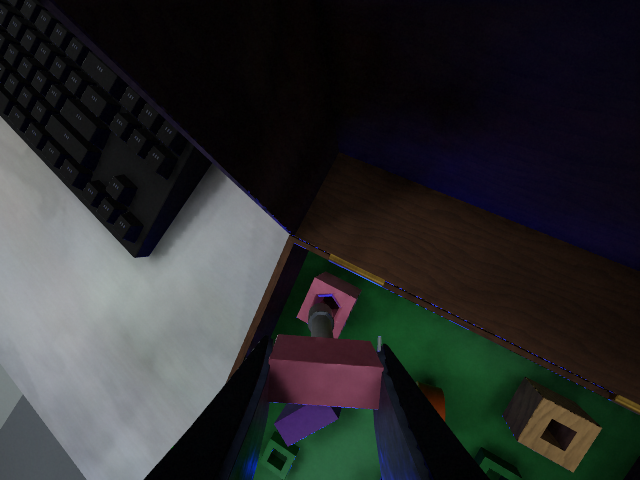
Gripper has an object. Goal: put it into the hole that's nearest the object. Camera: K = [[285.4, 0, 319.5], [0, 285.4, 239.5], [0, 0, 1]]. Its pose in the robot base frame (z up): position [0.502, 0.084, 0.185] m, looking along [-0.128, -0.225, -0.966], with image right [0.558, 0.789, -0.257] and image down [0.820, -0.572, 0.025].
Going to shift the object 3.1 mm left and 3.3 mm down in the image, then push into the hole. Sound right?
Not yet. Tilt the object's tail end 16 degrees left, pivoting on its leading end. Then make that move, and slide it straight in.
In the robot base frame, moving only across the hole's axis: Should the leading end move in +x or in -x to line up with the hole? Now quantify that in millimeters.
+x, 0.9 mm
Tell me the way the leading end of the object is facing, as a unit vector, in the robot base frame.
[-0.16, -0.22, -0.96]
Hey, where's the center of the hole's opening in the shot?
(325, 308)
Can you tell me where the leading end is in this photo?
(320, 314)
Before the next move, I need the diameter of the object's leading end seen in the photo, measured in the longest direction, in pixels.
24 px
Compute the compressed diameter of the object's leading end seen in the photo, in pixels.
24 px
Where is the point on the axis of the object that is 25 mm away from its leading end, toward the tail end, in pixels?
(321, 333)
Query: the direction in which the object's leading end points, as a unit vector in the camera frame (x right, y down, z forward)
[-0.02, -0.03, 1.00]
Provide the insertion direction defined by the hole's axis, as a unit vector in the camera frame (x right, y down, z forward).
[0.26, -0.02, 0.97]
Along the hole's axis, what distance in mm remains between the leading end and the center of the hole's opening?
22.7 mm
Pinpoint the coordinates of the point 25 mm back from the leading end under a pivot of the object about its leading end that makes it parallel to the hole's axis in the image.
(304, 332)
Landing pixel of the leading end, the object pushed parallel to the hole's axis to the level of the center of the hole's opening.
(331, 303)
